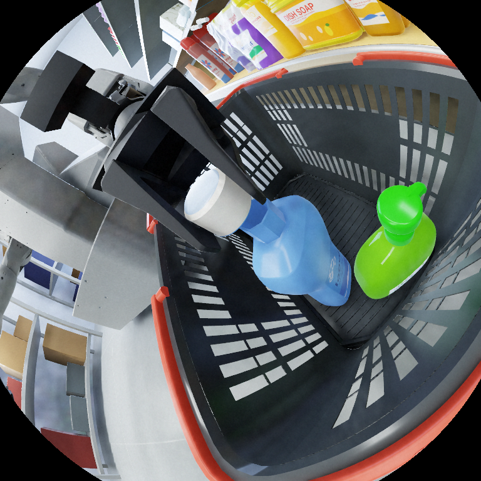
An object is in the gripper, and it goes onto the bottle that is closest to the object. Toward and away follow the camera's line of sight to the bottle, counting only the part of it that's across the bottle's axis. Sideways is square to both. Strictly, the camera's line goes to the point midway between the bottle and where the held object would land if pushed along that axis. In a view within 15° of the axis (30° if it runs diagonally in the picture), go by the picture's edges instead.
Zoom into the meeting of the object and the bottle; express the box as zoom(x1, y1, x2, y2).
zoom(190, 170, 290, 270)
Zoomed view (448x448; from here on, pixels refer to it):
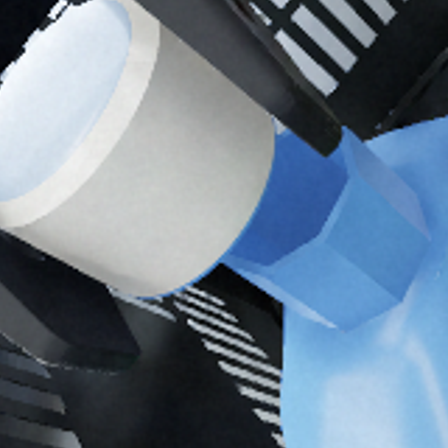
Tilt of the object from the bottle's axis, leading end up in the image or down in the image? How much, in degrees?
Up, 0.7 degrees
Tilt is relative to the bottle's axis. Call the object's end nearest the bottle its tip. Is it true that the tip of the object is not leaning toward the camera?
Yes
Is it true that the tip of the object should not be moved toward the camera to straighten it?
No
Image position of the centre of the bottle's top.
(283, 194)
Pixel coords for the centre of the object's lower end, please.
(181, 185)
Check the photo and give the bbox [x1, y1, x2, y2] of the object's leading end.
[97, 82, 279, 299]
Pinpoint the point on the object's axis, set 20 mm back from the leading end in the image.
(57, 103)
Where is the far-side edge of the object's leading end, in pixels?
(131, 145)
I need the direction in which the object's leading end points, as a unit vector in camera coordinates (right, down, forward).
[0.64, 0.36, 0.68]
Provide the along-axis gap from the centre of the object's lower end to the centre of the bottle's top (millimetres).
13.9 mm
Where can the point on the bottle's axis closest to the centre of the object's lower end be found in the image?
(212, 139)
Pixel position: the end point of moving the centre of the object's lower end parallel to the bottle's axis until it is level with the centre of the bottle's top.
(255, 238)
